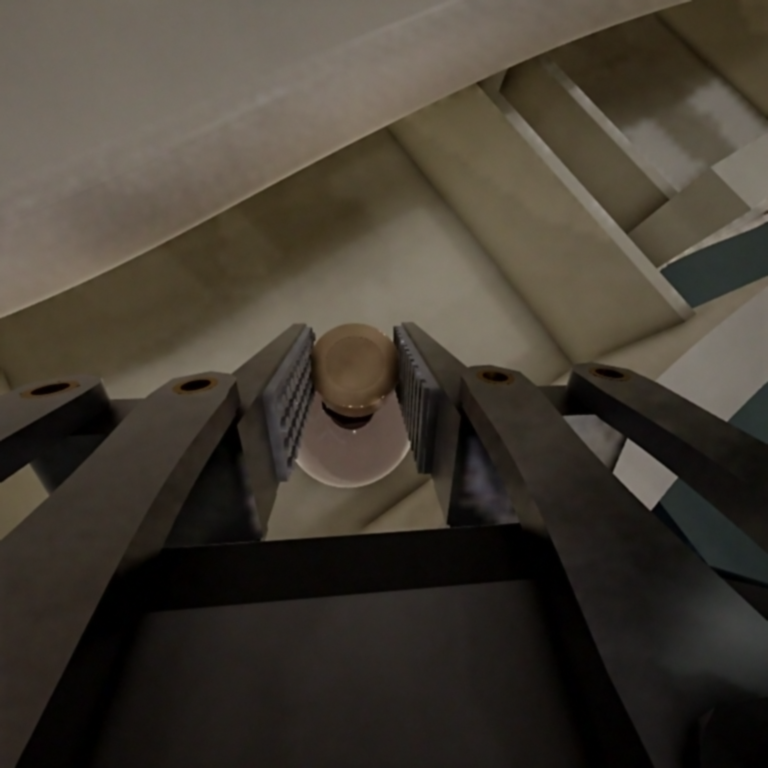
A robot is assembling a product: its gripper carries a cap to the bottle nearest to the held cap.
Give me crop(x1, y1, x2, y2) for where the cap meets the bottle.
crop(290, 300, 440, 450)
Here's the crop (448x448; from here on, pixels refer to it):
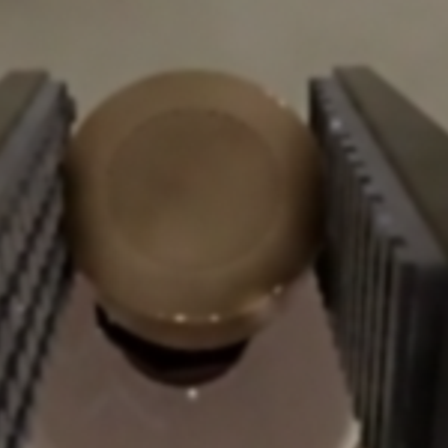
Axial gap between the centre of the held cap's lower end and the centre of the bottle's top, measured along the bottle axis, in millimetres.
Unclear from nearly end-on: about 1 to 13 mm. A side view would help.
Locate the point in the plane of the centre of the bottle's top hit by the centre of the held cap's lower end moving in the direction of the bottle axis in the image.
(197, 239)
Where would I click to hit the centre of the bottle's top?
(183, 278)
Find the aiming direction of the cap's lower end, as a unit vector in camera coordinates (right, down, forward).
[-0.07, 0.31, 0.95]
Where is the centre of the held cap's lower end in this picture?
(197, 232)
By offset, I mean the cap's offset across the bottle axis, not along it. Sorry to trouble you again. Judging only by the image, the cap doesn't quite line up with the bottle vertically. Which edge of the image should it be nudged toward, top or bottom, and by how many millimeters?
Bottom, 4.9 mm
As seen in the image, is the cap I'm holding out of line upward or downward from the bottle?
upward
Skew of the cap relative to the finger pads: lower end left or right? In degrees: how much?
0°
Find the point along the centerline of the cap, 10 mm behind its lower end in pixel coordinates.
(195, 203)
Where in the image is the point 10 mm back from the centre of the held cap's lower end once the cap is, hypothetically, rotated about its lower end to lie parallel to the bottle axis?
(198, 209)
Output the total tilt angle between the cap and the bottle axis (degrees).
4°
